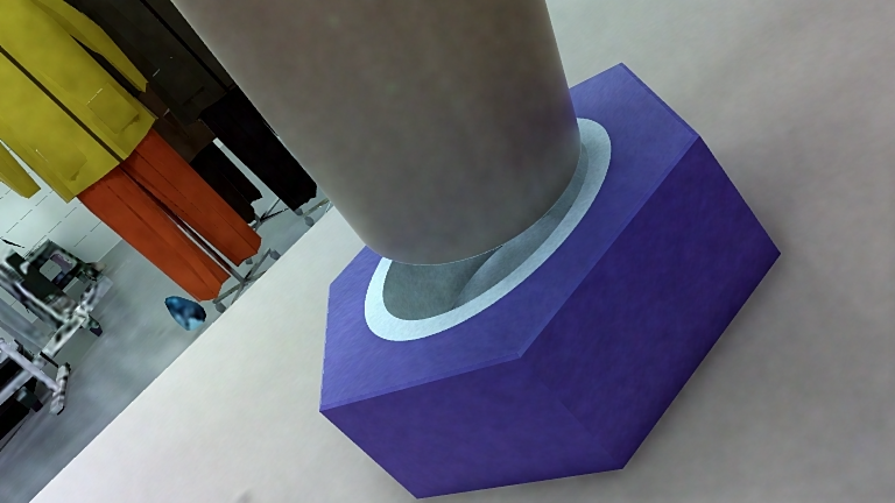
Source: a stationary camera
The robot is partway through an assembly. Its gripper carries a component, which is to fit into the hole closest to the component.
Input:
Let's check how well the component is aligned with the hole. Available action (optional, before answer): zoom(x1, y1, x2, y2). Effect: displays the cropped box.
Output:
zoom(210, 0, 680, 470)
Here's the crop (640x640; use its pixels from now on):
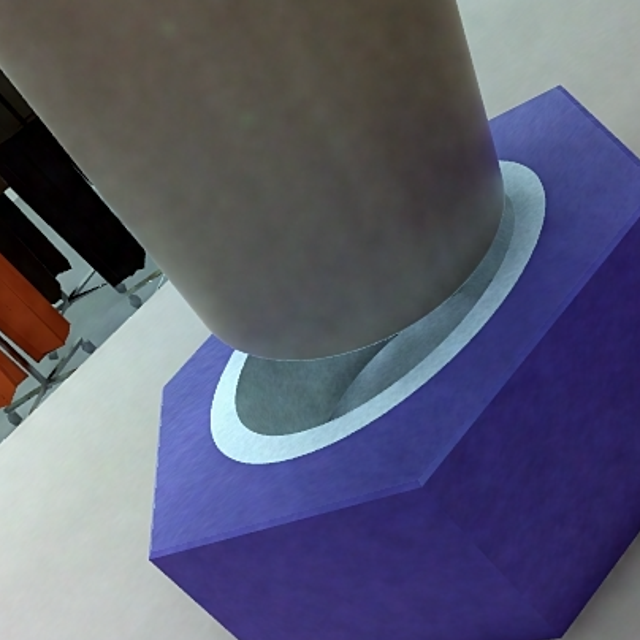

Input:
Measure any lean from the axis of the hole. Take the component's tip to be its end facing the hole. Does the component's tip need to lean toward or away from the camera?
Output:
It needs to lean toward the camera.

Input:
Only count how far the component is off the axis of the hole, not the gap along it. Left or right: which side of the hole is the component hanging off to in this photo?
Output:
right

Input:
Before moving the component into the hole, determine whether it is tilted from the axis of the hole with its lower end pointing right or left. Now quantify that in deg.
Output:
Left, 11 degrees

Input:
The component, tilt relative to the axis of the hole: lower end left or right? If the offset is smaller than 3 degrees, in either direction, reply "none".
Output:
Left

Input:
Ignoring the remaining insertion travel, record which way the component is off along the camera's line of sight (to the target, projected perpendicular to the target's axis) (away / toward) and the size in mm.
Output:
Away, 2.6 mm

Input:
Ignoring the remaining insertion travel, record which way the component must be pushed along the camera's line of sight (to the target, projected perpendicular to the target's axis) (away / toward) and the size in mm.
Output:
Toward, 2.6 mm

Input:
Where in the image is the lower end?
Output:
[347, 240]

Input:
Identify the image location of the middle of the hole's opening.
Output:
[367, 303]

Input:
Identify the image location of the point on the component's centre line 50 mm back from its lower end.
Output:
[244, 36]

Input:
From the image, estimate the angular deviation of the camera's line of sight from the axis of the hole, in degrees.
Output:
67 degrees

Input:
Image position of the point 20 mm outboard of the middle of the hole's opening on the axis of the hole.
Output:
[306, 233]

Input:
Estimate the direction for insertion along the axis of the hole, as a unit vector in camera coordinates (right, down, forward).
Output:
[0.62, 0.68, 0.40]

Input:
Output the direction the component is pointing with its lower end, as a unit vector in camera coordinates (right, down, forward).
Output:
[0.37, 0.66, 0.66]

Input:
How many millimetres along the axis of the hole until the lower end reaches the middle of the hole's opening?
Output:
12.3 mm

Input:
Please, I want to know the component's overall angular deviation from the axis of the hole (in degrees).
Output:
21 degrees
